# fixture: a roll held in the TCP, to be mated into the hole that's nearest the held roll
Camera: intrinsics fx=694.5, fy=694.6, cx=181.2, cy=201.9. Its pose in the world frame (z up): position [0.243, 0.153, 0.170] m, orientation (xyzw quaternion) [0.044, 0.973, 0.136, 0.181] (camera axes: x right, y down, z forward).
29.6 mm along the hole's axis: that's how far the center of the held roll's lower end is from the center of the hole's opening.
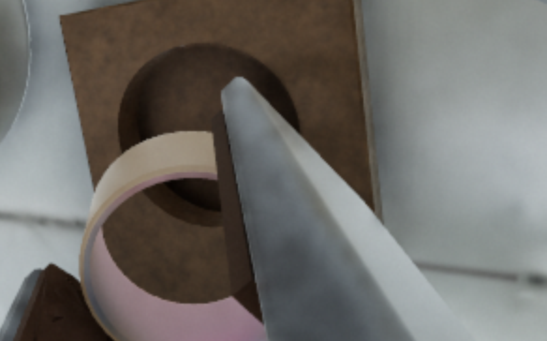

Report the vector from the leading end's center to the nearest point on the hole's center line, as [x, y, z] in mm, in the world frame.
[6.6, -8.6, 0.0]
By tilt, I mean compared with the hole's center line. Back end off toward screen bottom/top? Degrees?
Toward screen bottom, 4°
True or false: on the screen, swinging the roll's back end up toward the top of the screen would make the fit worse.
False
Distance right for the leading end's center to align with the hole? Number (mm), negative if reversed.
-7.8
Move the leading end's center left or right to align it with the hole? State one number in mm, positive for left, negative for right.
7.8
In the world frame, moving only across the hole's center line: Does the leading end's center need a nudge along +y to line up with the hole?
No
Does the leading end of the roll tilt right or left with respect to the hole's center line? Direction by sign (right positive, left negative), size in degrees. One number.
-19
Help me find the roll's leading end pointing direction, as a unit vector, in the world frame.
[0.31, -0.12, -0.94]
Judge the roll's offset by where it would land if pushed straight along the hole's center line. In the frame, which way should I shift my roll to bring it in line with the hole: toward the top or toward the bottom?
top
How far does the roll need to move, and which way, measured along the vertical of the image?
7.6 mm toward the top
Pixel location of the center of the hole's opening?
(205, 135)
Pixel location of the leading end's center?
(193, 223)
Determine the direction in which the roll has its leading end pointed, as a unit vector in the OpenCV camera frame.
[0.02, -0.37, 0.93]
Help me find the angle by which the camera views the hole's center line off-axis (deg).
21 deg
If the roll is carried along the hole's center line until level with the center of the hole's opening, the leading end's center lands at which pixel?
(242, 176)
